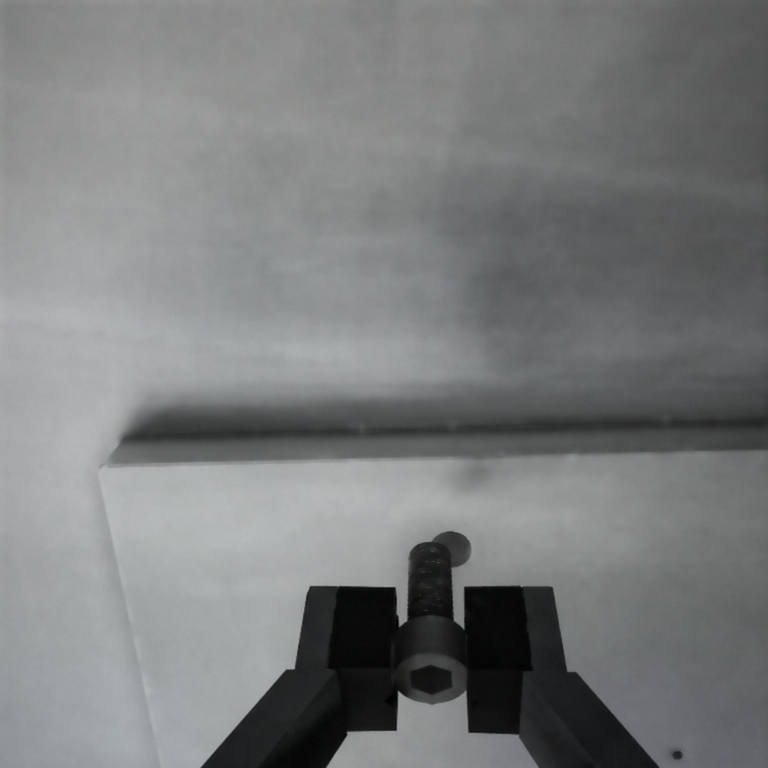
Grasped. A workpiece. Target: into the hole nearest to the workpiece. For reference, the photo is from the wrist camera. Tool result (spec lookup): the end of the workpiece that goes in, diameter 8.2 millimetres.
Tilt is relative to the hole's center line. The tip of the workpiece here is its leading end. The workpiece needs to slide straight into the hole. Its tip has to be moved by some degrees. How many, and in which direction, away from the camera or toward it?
10 degrees, away from the camera.

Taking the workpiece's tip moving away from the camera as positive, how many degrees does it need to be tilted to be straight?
10°

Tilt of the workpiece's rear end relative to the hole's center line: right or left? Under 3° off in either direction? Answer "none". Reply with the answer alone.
none

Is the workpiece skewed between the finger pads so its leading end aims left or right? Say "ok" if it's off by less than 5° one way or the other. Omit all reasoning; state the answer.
ok

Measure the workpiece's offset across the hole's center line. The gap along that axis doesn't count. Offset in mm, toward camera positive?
9.0 mm

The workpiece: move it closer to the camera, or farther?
Farther

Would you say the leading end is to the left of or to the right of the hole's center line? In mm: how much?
Left, 4.4 mm

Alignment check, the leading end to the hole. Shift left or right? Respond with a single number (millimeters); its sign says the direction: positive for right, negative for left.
+4.4

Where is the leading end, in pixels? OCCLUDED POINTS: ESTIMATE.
(429, 555)

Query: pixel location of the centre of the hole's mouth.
(450, 549)

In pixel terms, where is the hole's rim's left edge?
(429, 549)

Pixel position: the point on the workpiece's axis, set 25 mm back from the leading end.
(431, 663)

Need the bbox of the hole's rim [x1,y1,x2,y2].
[430, 532, 471, 567]

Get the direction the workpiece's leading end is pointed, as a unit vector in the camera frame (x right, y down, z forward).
[0.04, -0.52, 0.85]

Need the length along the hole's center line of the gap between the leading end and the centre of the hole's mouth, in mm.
15.5 mm

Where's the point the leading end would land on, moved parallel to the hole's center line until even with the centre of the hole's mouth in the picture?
(429, 513)

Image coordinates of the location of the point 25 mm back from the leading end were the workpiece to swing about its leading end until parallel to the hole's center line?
(428, 643)
